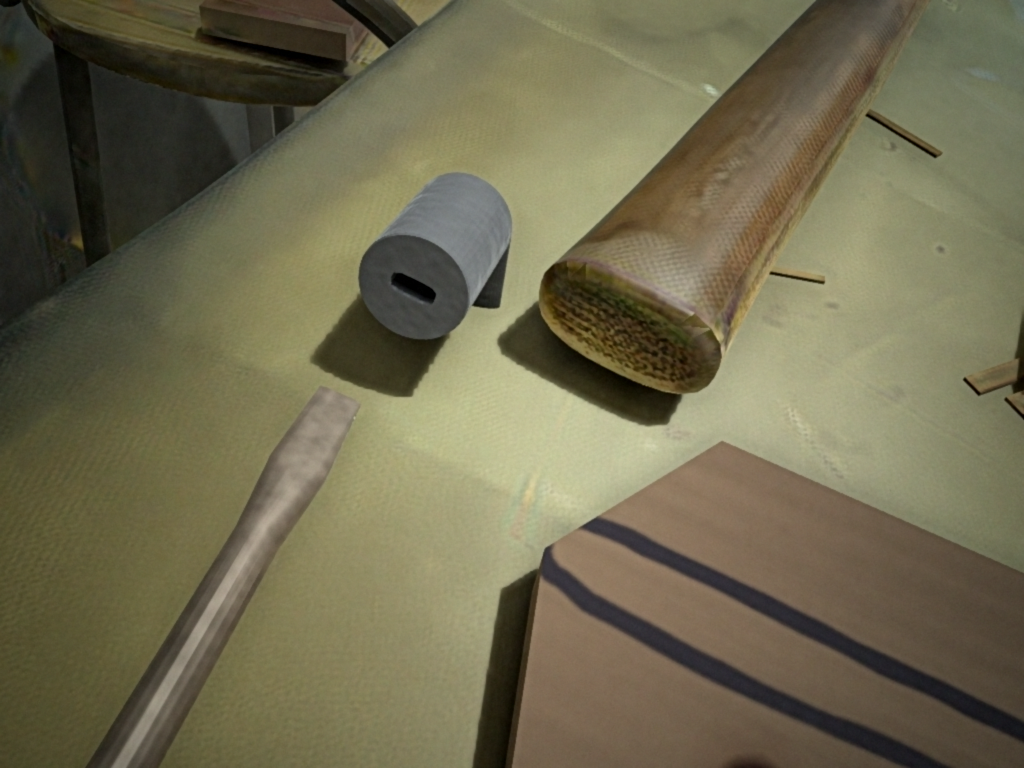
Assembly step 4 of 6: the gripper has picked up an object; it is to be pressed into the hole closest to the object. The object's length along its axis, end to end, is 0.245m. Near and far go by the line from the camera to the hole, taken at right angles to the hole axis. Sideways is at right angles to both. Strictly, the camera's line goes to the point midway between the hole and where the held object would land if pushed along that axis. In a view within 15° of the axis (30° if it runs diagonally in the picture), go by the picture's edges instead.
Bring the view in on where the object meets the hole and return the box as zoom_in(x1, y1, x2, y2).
zoom_in(150, 220, 460, 530)
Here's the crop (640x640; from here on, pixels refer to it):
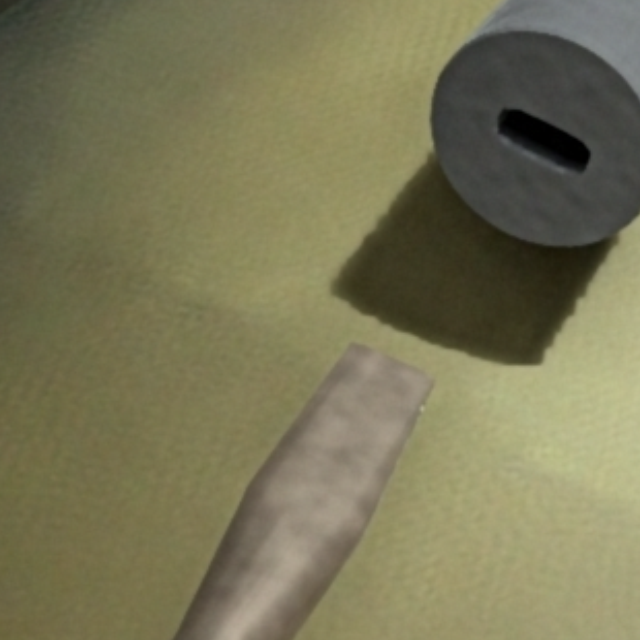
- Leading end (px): (391, 365)
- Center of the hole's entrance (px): (542, 142)
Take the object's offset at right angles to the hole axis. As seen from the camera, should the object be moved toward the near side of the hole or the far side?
near
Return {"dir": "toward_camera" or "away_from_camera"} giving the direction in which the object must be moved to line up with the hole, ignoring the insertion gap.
{"dir": "toward_camera"}
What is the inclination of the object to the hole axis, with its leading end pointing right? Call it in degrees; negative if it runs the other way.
-4
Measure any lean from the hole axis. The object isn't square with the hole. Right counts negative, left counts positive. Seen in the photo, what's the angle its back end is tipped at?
-4°
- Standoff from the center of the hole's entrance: 32.0 mm
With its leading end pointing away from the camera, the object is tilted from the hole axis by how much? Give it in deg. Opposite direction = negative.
+3
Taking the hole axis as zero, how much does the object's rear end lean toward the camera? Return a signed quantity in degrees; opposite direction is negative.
+3
